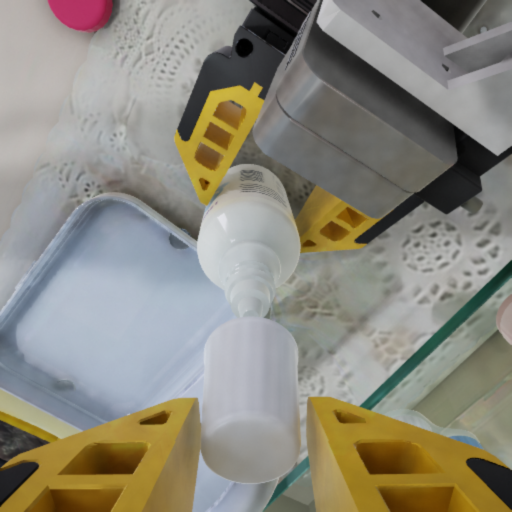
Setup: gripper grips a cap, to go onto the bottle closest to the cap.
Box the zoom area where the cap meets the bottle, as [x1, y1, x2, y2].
[160, 250, 360, 450]
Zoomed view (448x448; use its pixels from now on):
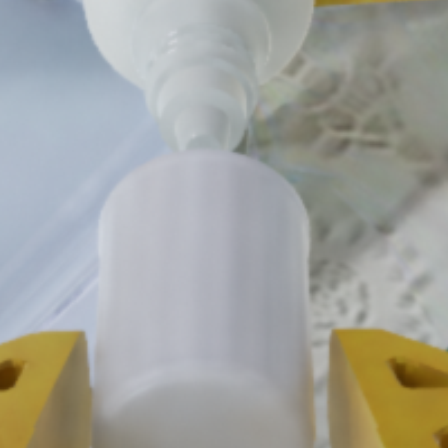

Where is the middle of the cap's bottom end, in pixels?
(204, 234)

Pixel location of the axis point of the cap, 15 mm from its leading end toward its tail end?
(203, 328)

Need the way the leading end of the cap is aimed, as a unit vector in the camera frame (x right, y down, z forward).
[-0.01, -0.43, 0.90]

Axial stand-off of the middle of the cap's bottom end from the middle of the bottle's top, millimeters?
22 mm

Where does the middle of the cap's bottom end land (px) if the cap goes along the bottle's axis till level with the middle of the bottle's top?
(203, 132)

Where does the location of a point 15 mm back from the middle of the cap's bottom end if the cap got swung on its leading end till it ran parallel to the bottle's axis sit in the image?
(204, 327)

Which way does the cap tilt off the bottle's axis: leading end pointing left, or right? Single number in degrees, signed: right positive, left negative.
0

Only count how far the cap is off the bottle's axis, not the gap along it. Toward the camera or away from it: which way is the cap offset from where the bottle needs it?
Toward
